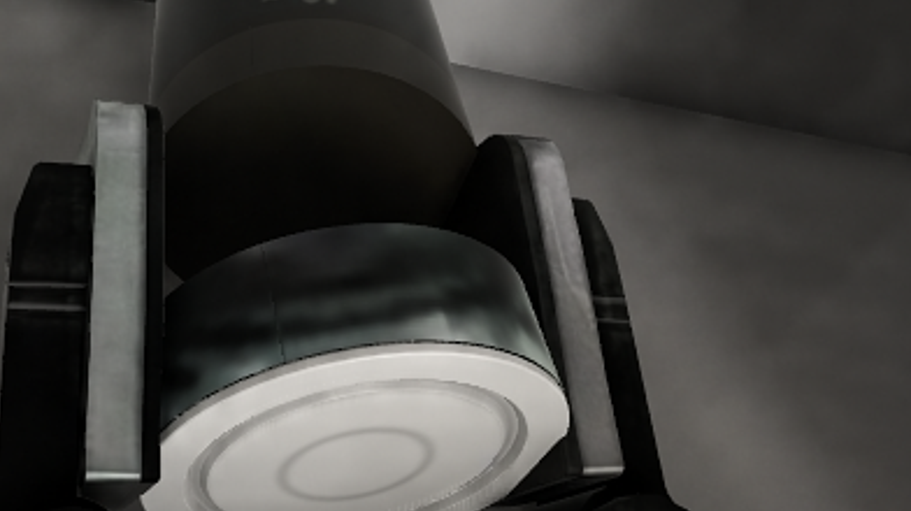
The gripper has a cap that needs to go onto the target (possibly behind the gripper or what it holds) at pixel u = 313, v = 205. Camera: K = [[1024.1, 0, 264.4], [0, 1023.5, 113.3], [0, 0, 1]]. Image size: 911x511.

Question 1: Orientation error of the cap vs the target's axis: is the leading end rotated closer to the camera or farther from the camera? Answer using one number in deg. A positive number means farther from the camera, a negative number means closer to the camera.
-9
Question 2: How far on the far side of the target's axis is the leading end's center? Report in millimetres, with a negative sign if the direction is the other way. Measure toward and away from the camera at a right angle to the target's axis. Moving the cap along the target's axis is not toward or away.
-0.2
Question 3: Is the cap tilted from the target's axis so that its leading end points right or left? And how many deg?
Left, 5 degrees
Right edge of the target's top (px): (485, 187)
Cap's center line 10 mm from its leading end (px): (350, 439)
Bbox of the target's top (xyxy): [140, 66, 482, 317]
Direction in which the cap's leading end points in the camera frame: [-0.14, -0.72, 0.68]
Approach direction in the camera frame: [-0.04, -0.62, 0.78]
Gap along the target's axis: 21.1 mm
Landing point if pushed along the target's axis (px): (315, 203)
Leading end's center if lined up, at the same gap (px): (328, 348)
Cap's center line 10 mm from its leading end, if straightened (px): (339, 431)
